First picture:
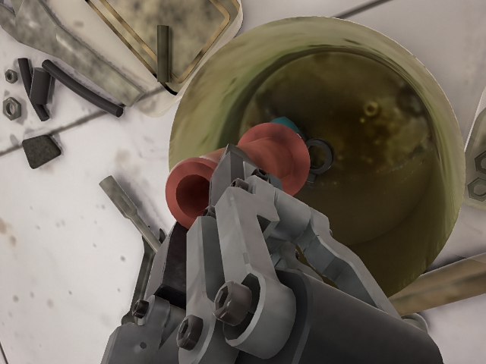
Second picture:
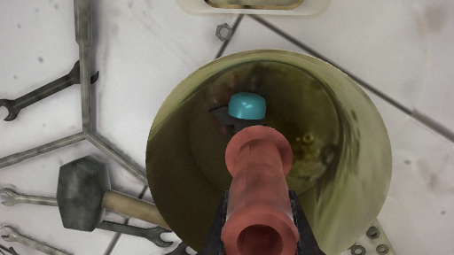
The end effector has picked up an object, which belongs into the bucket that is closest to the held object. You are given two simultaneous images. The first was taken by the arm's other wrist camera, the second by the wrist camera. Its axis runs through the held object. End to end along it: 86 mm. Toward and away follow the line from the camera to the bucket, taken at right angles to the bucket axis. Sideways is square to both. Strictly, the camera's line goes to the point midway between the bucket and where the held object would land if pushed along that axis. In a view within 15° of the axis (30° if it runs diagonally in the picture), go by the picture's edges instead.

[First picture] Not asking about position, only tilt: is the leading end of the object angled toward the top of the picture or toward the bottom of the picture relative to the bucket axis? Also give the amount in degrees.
Down, 1°
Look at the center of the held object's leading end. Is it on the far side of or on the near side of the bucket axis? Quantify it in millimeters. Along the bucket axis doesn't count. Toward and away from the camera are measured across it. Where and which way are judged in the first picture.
Far side, 6.8 mm
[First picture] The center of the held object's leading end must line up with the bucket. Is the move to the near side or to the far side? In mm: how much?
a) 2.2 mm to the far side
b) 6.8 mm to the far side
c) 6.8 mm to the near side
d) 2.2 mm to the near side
c
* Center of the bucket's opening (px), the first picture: [296, 174]
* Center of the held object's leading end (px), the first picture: [272, 161]
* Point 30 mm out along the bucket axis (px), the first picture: [280, 186]
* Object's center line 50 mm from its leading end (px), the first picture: [235, 178]
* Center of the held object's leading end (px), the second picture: [258, 156]
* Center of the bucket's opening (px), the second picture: [262, 174]
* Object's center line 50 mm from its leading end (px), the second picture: [259, 194]
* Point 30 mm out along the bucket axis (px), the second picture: [263, 197]
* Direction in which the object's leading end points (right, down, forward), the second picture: [0.10, -0.27, 0.96]
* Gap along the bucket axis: 3.4 mm
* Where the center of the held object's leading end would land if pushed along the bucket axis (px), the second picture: [258, 154]
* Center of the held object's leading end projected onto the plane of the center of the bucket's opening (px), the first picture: [274, 160]
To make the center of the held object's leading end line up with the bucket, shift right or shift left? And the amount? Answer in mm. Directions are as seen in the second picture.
Right, 2.7 mm
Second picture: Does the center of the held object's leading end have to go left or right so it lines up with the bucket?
Right
